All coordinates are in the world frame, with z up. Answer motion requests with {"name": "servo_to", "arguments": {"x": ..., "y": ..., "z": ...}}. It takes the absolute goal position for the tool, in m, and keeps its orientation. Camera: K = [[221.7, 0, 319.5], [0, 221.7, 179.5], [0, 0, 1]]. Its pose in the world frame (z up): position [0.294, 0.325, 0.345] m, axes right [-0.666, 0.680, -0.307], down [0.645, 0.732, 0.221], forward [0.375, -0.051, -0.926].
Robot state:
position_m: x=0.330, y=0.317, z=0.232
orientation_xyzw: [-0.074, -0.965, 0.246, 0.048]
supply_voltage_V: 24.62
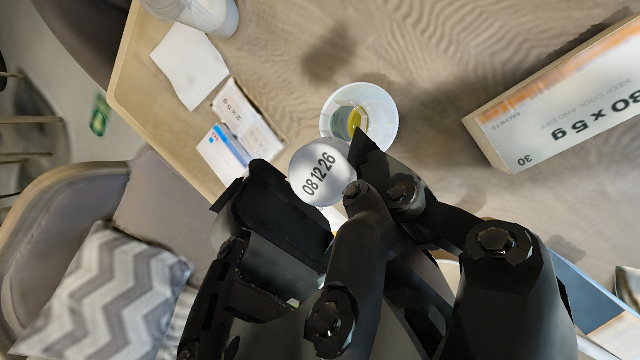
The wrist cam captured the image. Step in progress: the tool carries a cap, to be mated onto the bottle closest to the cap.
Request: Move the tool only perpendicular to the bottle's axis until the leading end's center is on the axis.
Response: {"name": "servo_to", "arguments": {"x": 0.313, "y": 0.303, "z": 0.232}}

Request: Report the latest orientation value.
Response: [-0.074, -0.965, 0.246, 0.048]

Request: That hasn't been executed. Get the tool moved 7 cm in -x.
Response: {"name": "servo_to", "arguments": {"x": 0.260, "y": 0.317, "z": 0.232}}
